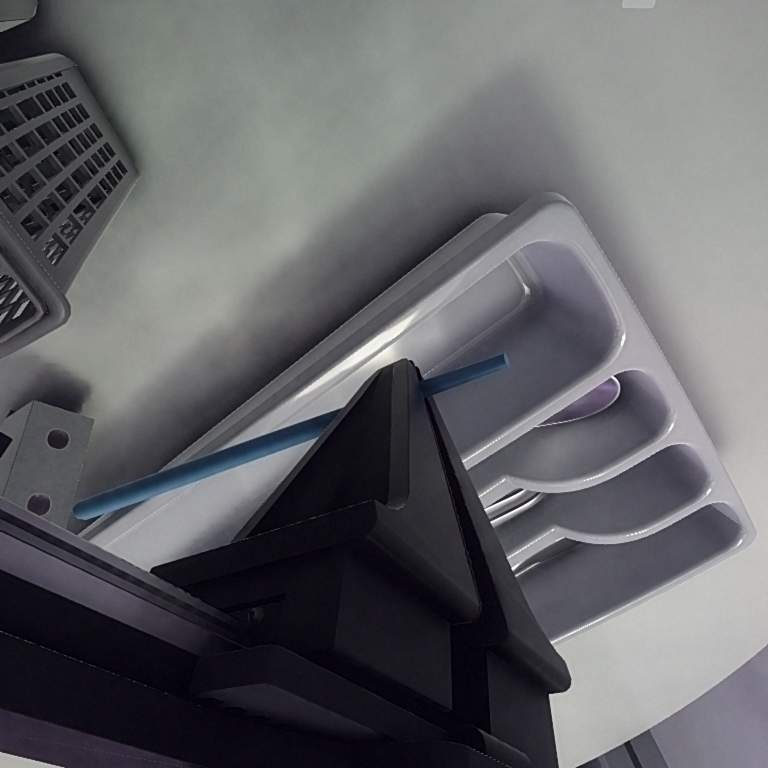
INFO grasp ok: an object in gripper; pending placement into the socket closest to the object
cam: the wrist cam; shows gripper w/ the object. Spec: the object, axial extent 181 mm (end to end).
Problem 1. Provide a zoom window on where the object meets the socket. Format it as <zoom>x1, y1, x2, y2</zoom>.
<zoom>20, 480, 140, 600</zoom>
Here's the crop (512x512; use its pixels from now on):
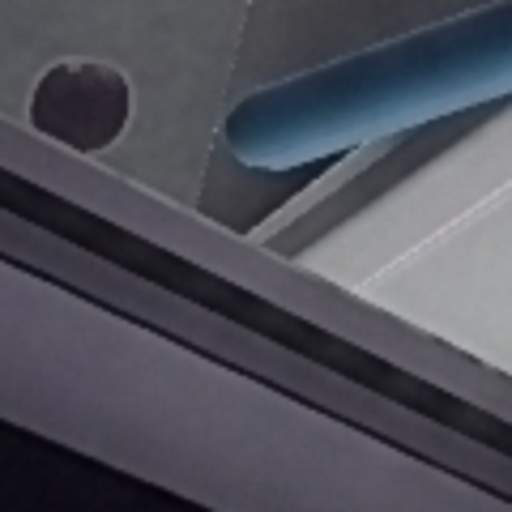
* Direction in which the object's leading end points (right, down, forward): [-0.82, 0.31, 0.48]
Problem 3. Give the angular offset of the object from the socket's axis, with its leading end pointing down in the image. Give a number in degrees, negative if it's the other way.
0
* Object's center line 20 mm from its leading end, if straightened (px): [369, 95]
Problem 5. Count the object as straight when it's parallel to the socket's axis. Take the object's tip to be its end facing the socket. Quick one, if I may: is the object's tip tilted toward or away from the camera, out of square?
Toward
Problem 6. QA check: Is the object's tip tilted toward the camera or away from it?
The tip is tilted 6° toward the camera.
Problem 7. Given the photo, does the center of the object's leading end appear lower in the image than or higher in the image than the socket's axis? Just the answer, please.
Lower
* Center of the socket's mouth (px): [81, 106]
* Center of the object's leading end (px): [264, 131]
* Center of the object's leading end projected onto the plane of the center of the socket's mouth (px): [104, 187]
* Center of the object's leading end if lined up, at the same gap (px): [239, 43]
